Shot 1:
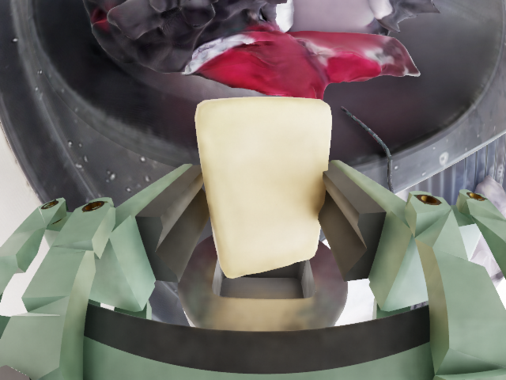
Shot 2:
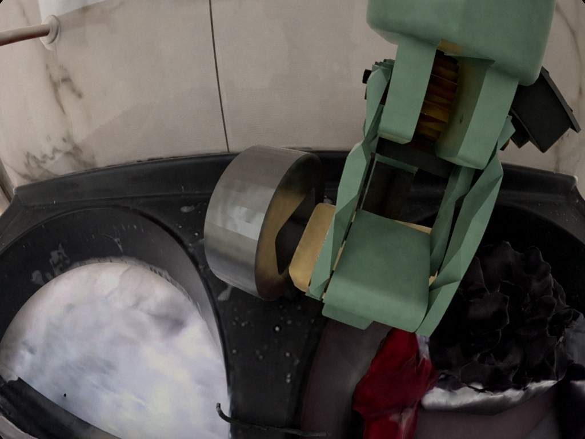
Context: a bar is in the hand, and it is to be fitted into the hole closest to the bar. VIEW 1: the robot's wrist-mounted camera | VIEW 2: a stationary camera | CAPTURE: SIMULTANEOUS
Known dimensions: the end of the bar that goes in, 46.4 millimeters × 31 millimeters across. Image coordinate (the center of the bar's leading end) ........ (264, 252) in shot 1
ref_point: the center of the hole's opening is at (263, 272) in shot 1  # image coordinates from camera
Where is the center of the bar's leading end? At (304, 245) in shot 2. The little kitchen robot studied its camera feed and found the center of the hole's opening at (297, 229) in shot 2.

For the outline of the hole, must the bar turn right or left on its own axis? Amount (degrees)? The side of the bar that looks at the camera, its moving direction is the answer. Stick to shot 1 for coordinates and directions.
left, 17°

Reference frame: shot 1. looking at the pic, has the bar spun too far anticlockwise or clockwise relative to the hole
anticlockwise

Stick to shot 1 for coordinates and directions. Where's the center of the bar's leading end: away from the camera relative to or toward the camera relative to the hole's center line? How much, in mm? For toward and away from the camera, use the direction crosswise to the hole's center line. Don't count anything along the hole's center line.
away, 9.9 mm

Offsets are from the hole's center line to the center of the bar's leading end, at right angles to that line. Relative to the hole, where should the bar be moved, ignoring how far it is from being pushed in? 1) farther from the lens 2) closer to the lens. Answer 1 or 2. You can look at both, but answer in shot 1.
2

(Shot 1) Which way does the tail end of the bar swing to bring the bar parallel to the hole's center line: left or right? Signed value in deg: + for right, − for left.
3

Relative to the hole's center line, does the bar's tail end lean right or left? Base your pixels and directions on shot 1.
left

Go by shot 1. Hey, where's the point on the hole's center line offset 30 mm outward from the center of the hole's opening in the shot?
(267, 221)

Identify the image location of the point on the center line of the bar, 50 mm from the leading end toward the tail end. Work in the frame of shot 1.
(262, 155)

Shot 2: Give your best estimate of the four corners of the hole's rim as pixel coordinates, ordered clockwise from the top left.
(315, 183), (313, 225), (278, 279), (274, 236)

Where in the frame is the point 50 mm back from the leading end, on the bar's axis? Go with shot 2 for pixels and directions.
(391, 269)

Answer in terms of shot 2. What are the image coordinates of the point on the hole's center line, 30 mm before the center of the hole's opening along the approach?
(351, 246)

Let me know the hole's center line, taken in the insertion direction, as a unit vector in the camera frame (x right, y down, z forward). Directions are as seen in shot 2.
[-0.89, -0.28, 0.35]

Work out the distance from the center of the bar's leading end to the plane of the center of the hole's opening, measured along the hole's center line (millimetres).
3.9 mm

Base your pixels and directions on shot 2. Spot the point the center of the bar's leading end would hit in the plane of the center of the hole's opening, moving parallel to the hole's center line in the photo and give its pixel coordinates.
(297, 242)

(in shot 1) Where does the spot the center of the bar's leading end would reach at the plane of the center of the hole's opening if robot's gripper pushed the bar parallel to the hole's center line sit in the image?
(263, 257)
